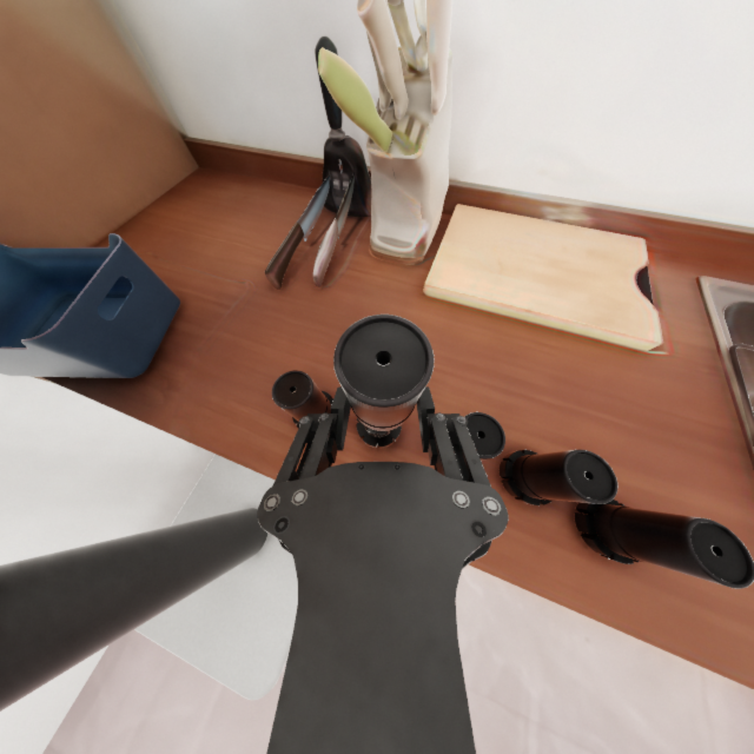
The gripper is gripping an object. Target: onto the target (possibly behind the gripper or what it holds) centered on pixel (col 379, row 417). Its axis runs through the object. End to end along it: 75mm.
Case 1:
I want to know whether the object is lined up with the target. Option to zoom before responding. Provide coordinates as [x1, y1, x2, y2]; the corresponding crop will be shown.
[330, 320, 510, 500]
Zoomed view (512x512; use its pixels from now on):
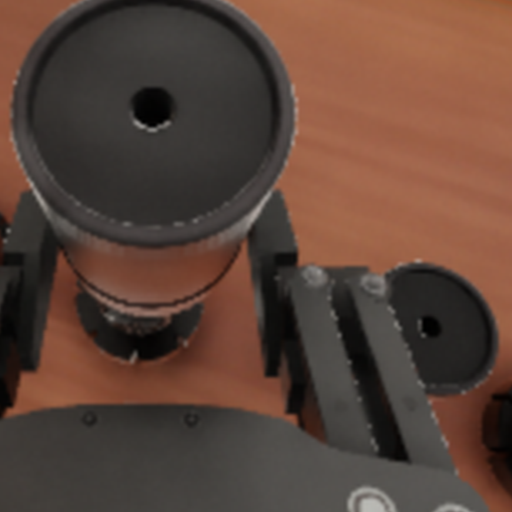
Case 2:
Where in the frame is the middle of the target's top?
[139, 276]
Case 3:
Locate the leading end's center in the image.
[149, 228]
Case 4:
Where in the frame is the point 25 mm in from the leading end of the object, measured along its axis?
[150, 200]
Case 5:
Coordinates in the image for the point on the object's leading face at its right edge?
[235, 227]
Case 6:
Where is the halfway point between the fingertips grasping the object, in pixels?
[151, 219]
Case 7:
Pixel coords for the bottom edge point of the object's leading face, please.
[150, 316]
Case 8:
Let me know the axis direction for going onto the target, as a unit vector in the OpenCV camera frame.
[0.02, 0.42, 0.91]
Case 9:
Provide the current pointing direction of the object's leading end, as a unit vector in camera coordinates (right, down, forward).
[0.02, 0.33, 0.94]
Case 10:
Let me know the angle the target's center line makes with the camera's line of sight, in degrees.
14
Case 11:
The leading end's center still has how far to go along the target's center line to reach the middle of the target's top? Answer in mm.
Can't tell exactly when looking along the axis: about 68 to 94 mm. A look from the side would help.
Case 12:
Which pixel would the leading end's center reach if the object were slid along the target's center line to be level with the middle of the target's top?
[148, 303]
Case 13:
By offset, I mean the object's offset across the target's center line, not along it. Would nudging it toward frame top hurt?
No
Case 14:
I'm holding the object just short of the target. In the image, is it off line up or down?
down
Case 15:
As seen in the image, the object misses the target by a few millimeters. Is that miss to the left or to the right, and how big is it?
To the right, 3.3 mm
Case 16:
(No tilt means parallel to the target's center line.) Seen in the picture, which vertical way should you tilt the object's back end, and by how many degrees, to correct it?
Up, 5°
